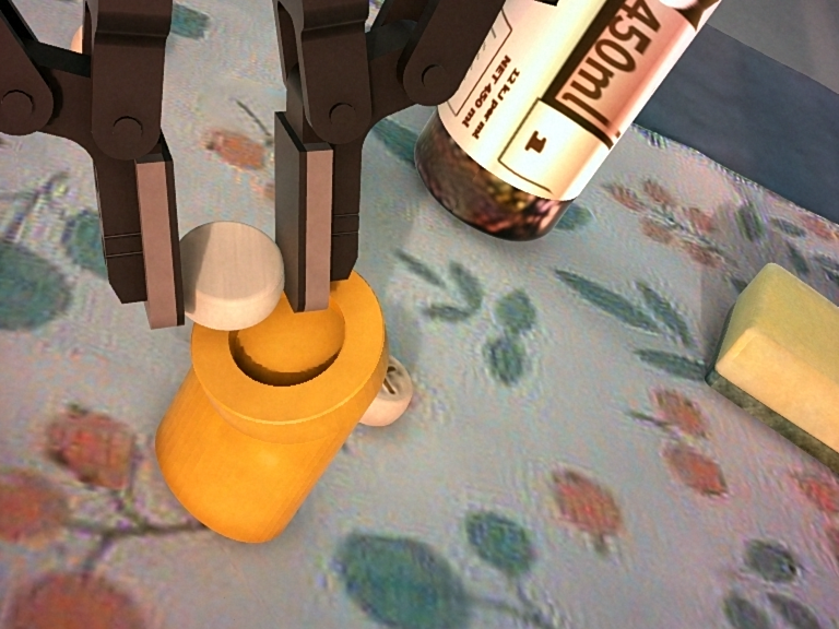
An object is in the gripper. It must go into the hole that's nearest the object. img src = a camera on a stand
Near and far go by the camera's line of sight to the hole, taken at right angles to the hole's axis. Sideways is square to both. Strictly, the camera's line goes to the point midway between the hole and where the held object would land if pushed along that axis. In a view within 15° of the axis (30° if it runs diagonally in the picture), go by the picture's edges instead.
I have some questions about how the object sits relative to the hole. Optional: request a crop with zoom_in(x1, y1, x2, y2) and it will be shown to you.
zoom_in(90, 70, 490, 470)
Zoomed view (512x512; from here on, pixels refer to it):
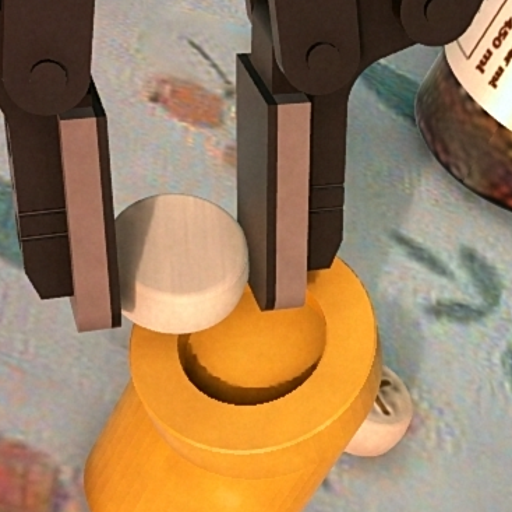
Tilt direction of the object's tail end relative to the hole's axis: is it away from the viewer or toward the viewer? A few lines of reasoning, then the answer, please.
Leading end at (174, 281)
10 mm back along its center line: (177, 243)
If it were straight, that would be at (161, 250)
The difference has a component of 2.0 px away from the viewer
At about 5.06 px/mm, that's 2.0 / 5.06 = 0.4 mm
Its tail end leans asin(0.4 / 10) = 2° that way, so its leading end points toward the viewer
Answer: Away
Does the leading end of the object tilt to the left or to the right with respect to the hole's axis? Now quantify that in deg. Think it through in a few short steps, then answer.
Leading end at (174, 281)
10 mm back along its center line: (177, 243)
If it were straight, that would be at (161, 250)
The difference has a component of 17.3 px to the right
At about 6.15 px/mm, that's 17.3 / 6.15 = 2.8 mm
Its tail end leans asin(2.8 / 10) = 16° that way, so its leading end points to the left
Answer: 16° left
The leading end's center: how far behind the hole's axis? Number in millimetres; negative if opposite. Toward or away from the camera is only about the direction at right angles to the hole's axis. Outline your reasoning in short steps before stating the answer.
Leading end at (174, 281), hole at (252, 337)
Gap along the axis ≈ 5.6 mm
Pushed straight in, it lands at (181, 297)
Its miss has a component of 62.2 px away from the viewer
Scale that way ≈ 5.0 px/mm
Offset = 62.2 / 5.0 = 12.4 mm
Answer: +12.4
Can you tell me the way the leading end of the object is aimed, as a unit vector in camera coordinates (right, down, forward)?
[-0.18, 0.60, 0.78]
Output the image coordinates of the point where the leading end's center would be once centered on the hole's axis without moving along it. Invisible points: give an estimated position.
(246, 321)
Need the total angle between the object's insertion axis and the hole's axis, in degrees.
16
